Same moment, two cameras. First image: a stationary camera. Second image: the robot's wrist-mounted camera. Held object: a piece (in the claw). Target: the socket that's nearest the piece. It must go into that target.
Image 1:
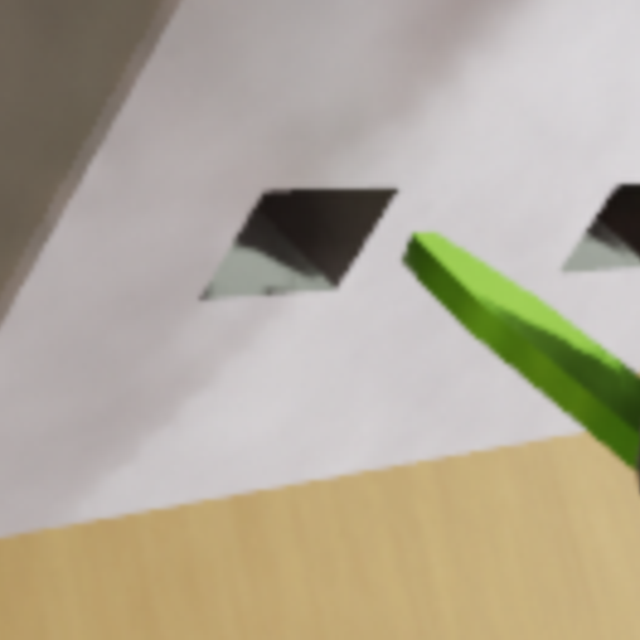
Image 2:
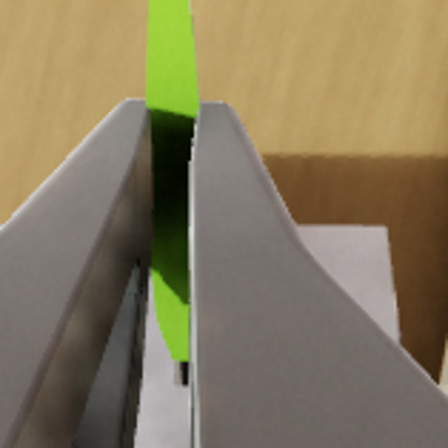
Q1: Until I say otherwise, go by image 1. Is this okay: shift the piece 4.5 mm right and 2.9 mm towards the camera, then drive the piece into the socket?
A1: Not yet. That move goes the wrong way. Swing the piece's back end 5.7 degrees left and 4.1 degrees away from the camera, pivoting on its leading end. Roll it 2.4 degrees clockwise, as seen from its back end. Shift the piece 4.5 mm left and 2.9 mm towards the camera. Then push it straight in.

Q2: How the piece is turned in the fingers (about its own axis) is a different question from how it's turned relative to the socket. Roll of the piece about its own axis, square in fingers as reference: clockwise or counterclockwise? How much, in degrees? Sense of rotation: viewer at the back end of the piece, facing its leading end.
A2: counterclockwise, 2.3 degrees

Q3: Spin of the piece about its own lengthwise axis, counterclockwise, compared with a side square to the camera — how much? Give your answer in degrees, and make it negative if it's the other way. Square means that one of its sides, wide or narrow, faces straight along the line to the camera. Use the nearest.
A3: 26.6
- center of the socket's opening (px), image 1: (302, 242)
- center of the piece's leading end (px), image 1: (417, 246)
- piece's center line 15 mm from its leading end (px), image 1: (602, 391)
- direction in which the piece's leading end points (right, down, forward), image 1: [-0.74, -0.55, 0.38]
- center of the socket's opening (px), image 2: (227, 358)
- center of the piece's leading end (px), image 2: (182, 352)
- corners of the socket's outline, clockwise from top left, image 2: (177, 329), (278, 331), (279, 387), (173, 386)
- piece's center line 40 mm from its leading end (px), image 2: (164, 81)
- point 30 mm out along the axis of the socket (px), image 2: (218, 145)
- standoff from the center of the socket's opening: 3.7 mm
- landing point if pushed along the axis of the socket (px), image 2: (183, 376)
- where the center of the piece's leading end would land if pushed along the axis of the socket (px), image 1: (377, 205)

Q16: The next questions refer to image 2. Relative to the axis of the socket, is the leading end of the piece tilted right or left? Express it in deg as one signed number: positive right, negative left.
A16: -0.2

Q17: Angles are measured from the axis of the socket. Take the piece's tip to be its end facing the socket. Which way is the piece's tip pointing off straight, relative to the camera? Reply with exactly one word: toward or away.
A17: away

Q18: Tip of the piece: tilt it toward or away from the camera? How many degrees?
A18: Toward, 7.0°
